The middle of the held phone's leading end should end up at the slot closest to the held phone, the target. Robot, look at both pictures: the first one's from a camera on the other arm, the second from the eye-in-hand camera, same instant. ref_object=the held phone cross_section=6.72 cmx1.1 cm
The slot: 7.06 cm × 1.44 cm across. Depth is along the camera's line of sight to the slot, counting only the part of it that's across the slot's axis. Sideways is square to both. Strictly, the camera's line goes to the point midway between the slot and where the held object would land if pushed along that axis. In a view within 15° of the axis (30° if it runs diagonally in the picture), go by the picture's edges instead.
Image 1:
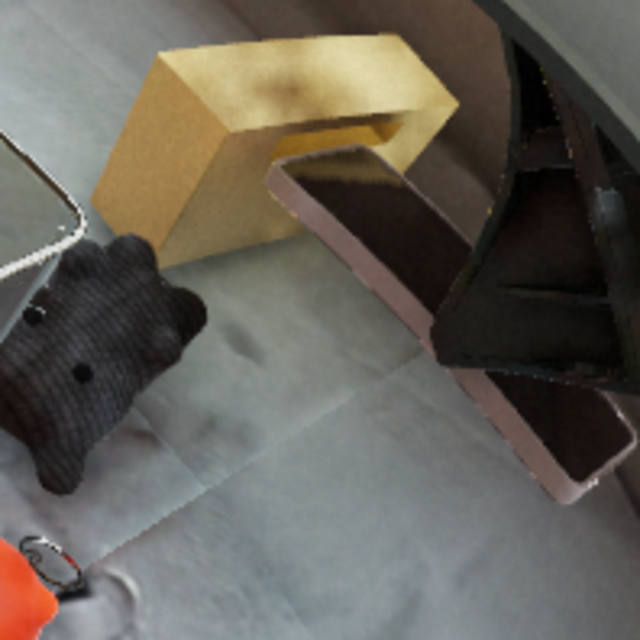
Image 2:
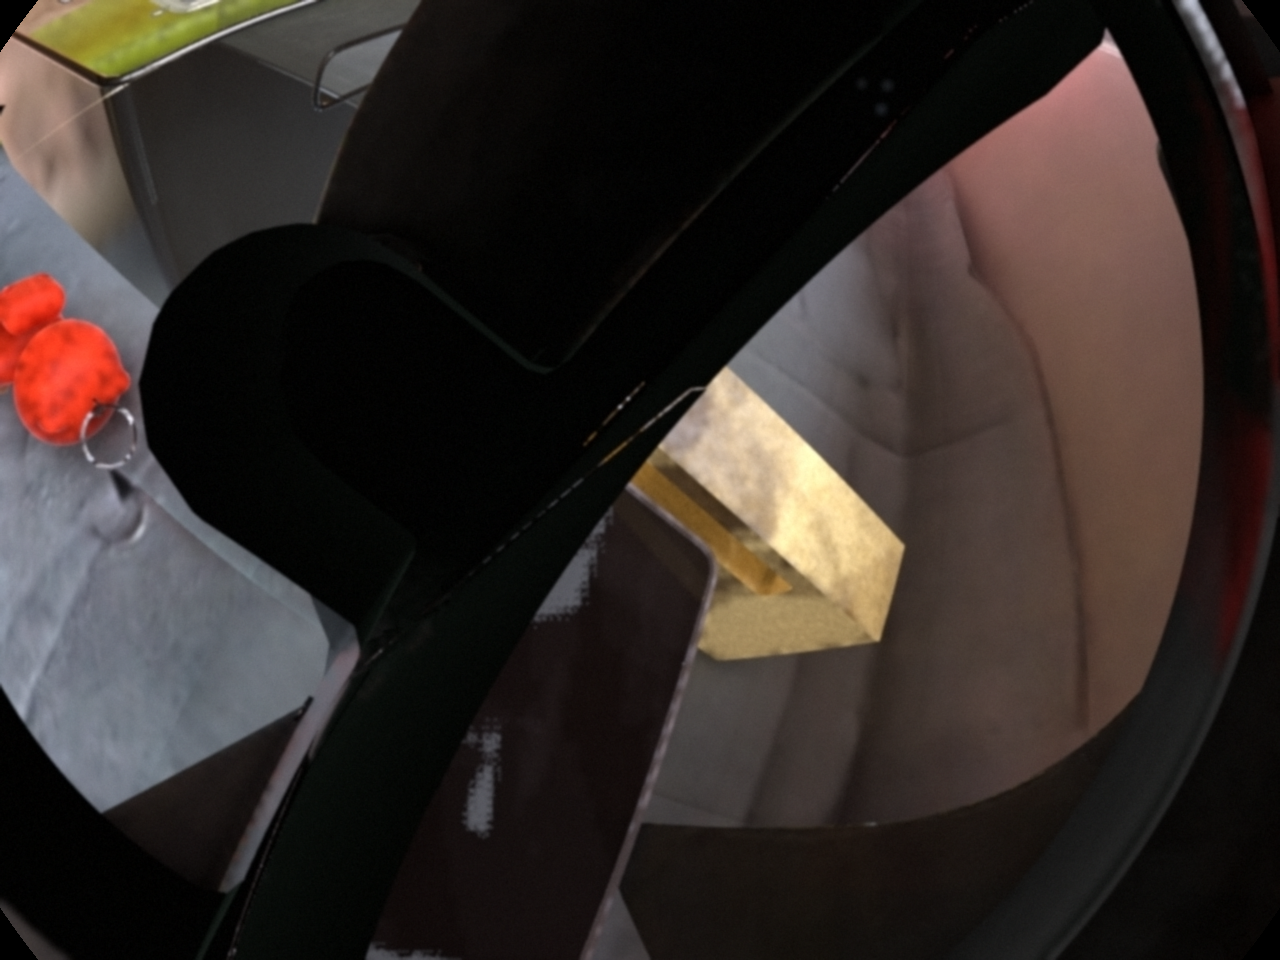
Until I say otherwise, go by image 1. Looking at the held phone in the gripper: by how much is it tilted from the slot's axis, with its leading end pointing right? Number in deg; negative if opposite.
-11
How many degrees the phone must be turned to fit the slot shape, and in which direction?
6° counterclockwise
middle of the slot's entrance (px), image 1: (339, 139)
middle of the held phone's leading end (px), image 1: (311, 159)
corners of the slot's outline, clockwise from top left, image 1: (282, 136), (405, 121), (388, 143), (265, 162)
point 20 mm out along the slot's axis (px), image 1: (374, 183)
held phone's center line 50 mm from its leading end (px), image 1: (420, 260)
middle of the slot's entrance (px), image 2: (686, 516)
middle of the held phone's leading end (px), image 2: (623, 490)
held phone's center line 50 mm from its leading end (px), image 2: (545, 663)
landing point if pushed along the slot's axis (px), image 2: (631, 478)
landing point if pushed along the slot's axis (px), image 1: (303, 150)
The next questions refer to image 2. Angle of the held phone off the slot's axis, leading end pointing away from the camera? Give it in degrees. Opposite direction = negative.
6
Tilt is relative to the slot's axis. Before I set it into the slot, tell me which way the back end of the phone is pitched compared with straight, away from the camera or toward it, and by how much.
Toward the camera by 6°
